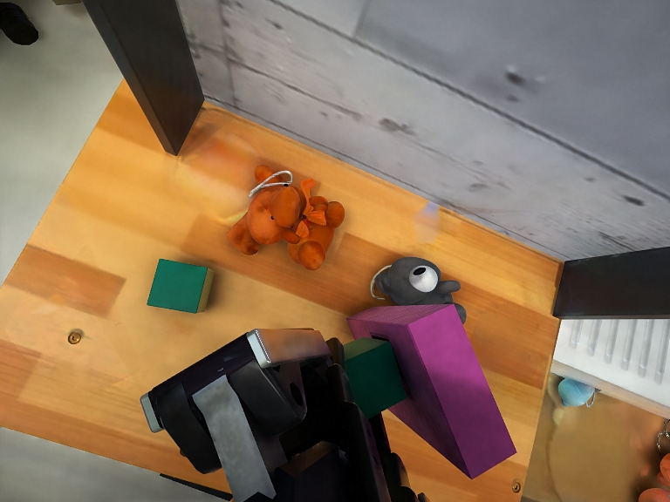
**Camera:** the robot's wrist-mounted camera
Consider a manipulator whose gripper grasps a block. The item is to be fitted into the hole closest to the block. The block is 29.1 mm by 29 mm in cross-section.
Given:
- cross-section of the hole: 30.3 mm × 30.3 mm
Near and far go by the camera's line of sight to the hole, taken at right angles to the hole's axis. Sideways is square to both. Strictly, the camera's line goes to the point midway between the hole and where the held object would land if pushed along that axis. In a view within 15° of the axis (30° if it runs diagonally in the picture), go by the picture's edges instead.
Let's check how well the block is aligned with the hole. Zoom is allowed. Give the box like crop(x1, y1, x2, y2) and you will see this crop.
crop(310, 300, 440, 430)
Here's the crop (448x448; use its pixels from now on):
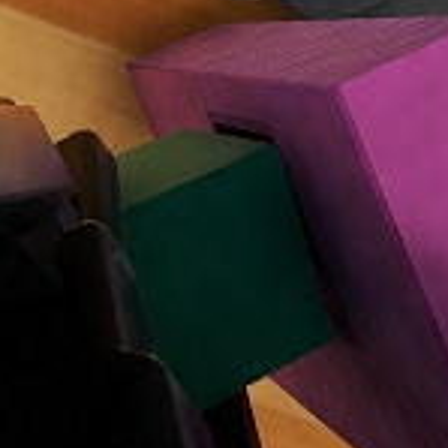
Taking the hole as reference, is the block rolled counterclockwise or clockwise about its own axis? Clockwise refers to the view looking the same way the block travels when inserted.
clockwise
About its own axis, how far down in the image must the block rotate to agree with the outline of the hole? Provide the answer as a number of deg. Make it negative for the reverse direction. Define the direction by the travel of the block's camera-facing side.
-5.0
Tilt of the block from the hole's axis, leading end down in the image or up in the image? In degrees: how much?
0.2 degrees down
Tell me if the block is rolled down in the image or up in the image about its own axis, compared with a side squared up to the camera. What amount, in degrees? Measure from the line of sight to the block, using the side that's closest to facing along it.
20.0 degrees down
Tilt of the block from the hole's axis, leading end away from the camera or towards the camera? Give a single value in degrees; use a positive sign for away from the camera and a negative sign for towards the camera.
11.9
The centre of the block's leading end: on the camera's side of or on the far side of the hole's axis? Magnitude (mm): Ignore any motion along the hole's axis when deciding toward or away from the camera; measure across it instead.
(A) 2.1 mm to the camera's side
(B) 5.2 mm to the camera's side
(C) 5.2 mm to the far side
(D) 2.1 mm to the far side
B
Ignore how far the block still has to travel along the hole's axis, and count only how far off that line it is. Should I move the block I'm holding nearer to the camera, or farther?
I should move it farther.
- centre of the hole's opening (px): (275, 218)
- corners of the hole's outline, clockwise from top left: (211, 121), (270, 135), (350, 333), (279, 290)
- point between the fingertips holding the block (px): (101, 274)
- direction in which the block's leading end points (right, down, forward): [0.88, -0.25, 0.41]
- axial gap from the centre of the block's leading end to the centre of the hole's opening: 4.7 mm
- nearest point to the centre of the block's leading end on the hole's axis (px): (249, 230)
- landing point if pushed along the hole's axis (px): (281, 212)
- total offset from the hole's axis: 5.3 mm
